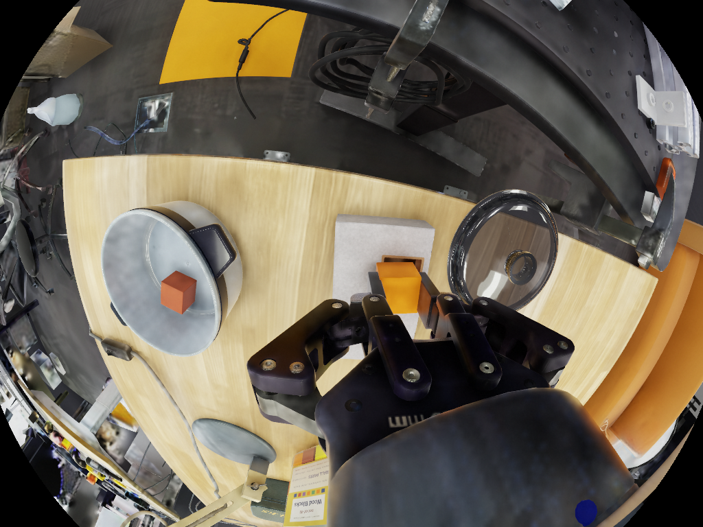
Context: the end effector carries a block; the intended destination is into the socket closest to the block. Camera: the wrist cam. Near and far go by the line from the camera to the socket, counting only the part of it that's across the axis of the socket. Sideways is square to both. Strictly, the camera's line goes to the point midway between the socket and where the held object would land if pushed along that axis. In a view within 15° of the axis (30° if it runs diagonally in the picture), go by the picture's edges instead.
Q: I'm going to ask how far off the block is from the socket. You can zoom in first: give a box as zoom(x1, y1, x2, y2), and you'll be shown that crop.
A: zoom(350, 220, 450, 320)
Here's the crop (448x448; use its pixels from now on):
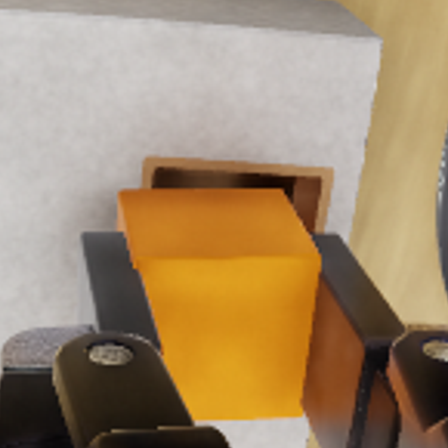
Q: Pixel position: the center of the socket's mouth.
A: x=228, y=252
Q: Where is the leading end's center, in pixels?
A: x=196, y=264
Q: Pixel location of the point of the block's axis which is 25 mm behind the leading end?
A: x=222, y=340
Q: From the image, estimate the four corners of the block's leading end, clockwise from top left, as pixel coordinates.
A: x=117, y=188, x=282, y=186, x=269, y=335, x=112, y=339
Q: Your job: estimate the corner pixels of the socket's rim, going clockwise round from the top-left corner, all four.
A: x=153, y=166, x=323, y=177, x=295, y=332, x=134, y=325
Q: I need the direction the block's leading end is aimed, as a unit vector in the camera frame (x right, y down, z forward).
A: [0.00, -0.37, 0.93]
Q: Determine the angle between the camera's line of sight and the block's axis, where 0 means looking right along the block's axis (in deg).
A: 27°
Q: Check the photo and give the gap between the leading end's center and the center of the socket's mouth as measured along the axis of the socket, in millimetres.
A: 1 mm
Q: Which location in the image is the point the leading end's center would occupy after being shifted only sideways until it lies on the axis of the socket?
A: x=229, y=256
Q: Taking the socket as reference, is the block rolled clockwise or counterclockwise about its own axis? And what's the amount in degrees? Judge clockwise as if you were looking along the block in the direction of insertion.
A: counterclockwise, 4°
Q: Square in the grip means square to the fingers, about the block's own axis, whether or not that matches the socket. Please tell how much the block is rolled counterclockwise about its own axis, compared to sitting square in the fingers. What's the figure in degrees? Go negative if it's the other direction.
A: 2
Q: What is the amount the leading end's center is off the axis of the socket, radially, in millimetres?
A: 5 mm
